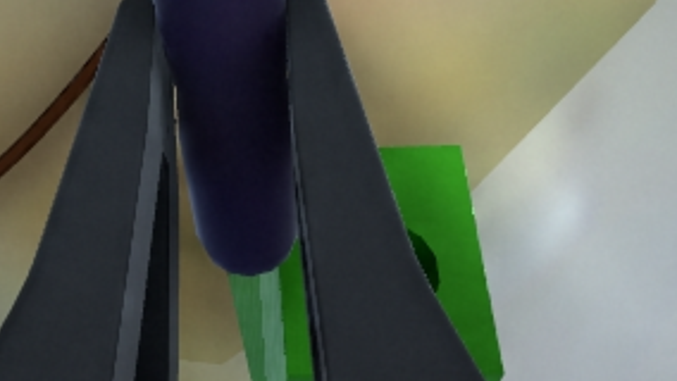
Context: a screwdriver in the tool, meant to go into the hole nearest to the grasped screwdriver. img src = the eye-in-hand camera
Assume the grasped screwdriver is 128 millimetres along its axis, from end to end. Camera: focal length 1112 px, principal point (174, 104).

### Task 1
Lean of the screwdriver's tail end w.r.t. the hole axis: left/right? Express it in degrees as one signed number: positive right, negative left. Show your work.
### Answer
Leading end at (249, 240)
30 mm back along its center line: (232, 91)
If it were straight, that would be at (258, 109)
The difference has a component of 28.7 px left
At about 9.35 px/mm, that's 28.7 / 9.35 = 3.1 mm
Its tail end leans asin(3.1 / 30) = 6° that way, so its leading end points right
=> -6

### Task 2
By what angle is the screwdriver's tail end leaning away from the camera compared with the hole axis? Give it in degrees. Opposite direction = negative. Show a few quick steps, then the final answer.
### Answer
If it were straight, the screwdriver would be seen about 28° from end-on
It's seen about 32° from end-on
Its tail end leans 32 - 28 = 4° away from the camera, so its leading end points toward the camera
=> 4

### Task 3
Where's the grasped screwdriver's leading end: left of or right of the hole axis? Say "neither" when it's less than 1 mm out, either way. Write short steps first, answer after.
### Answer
Leading end at (249, 240), hole at (384, 270)
Gap along the axis ≈ 3.9 mm
Pushed straight in, it lands at (248, 254)
Its miss has a component of 136.1 px left
Scale that way ≈ 7.77 px/mm
Offset = 136.1 / 7.77 = 17.5 mm
=> Left

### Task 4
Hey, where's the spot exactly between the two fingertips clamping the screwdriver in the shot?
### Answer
(224, 11)

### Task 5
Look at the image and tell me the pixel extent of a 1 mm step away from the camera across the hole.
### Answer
6.9

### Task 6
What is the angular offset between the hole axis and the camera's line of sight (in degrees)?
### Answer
27°

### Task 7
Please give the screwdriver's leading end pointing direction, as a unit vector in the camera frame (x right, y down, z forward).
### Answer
[0.11, 0.63, 0.77]
